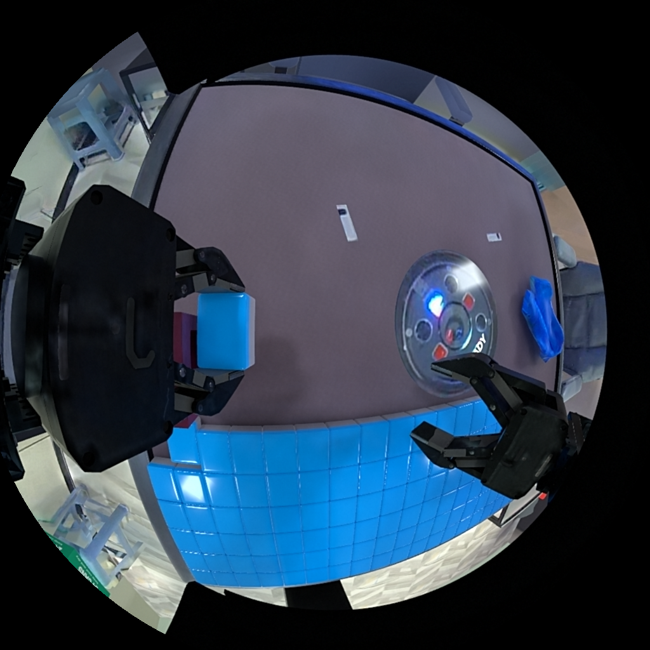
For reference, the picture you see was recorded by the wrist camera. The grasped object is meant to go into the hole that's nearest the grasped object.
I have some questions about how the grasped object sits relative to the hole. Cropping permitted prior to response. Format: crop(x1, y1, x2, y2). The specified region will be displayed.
crop(130, 250, 360, 480)
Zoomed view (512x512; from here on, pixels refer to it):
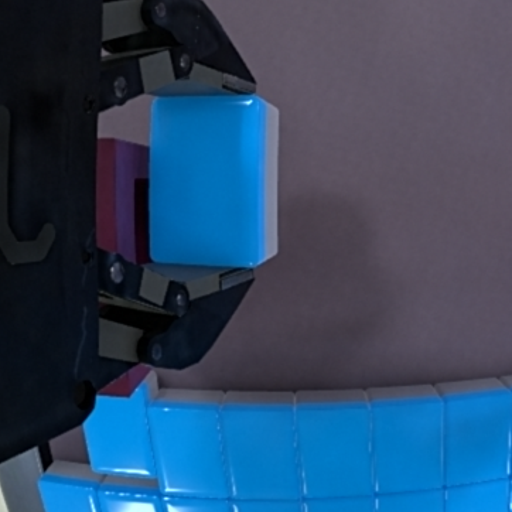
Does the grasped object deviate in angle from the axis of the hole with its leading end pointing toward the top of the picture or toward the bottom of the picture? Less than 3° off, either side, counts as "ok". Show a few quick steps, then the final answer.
Leading end at (165, 179)
30 mm back along its center line: (249, 181)
If it were straight, that would be at (252, 180)
The difference has a component of 2.1 px toward the bottom of the picture
At about 3.09 px/mm, that's 2.1 / 3.09 = 0.7 mm
Its tail end leans asin(0.7 / 30) = 1° that way, so its leading end points toward the top of the picture
=> ok
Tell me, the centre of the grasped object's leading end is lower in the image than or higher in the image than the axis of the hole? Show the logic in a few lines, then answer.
Leading end at (165, 179), hole at (148, 257)
Gap along the axis ≈ 7.0 mm
Pushed straight in, it lands at (146, 179)
Its miss has a component of 78.0 px toward the top of the picture
Scale that way ≈ 3.0 px/mm
Offset = 78.0 / 3.0 = 26.0 mm
=> higher
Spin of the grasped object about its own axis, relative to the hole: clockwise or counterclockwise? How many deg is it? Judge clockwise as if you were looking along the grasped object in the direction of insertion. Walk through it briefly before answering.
Across its leading end, its midline runs from (166, 256) to (168, 103)
Matched to the hole, that would run from (166, 256) to (168, 103)
So it's rolled about 0°
=> 0°
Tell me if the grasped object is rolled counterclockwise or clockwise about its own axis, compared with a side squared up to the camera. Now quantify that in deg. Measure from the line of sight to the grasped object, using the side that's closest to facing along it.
0°
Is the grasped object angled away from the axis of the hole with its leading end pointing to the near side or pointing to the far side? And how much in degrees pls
far side, 10°
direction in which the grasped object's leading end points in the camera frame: [-1.00, -0.01, -0.06]
